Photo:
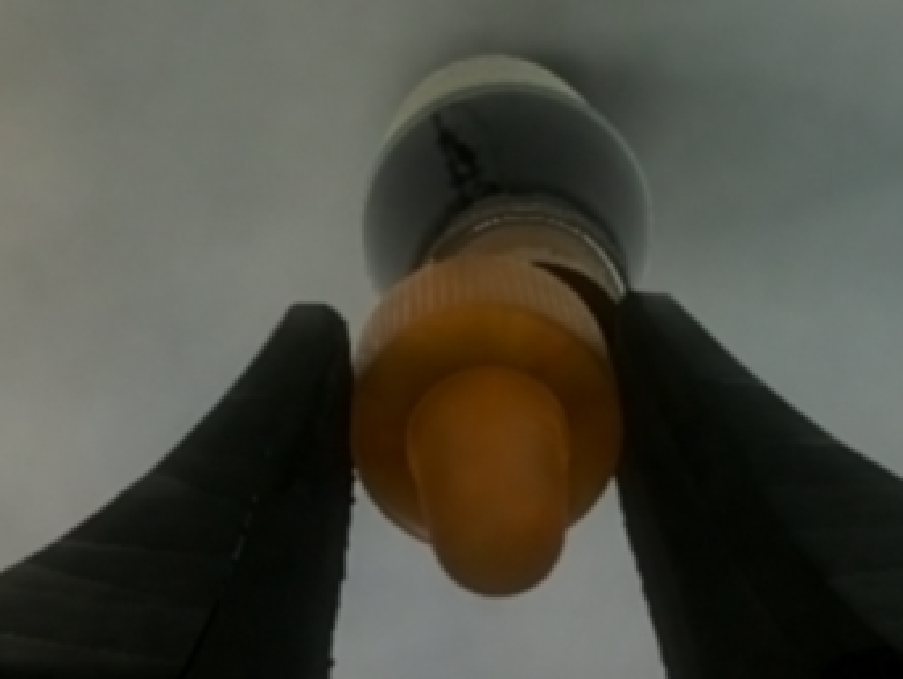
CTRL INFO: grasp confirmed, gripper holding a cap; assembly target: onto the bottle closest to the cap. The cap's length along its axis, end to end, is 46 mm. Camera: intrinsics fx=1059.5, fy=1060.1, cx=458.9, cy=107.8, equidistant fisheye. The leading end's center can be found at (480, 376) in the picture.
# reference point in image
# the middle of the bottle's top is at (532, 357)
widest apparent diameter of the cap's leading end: 254 px
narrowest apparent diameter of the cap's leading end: 235 px
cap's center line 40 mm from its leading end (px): (497, 529)
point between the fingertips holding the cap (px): (483, 366)
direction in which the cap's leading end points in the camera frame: [-0.02, -0.10, 1.00]
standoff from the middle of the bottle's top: 3.9 mm
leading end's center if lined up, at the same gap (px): (535, 367)
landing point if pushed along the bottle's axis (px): (479, 365)

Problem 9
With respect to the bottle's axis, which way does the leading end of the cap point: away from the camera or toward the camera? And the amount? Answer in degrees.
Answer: away, 1 deg

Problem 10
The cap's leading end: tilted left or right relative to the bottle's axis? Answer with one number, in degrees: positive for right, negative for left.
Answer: -1
